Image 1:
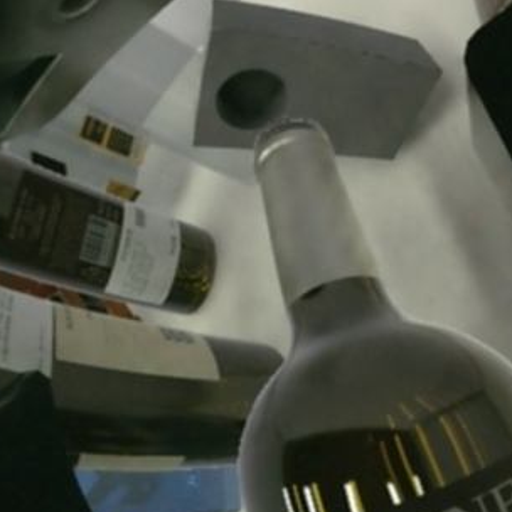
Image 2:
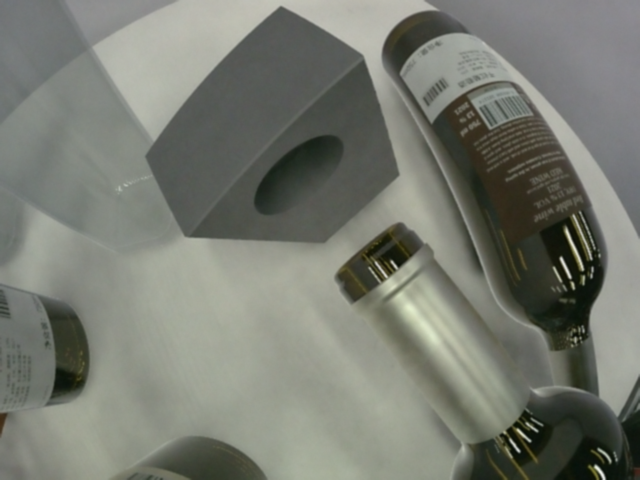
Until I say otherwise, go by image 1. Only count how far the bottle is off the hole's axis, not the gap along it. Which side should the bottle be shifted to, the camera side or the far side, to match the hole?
The camera side, 5.1 mm.
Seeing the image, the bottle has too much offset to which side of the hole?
The right
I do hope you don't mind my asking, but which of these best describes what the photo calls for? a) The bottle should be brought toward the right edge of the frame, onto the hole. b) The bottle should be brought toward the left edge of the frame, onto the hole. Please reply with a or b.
b
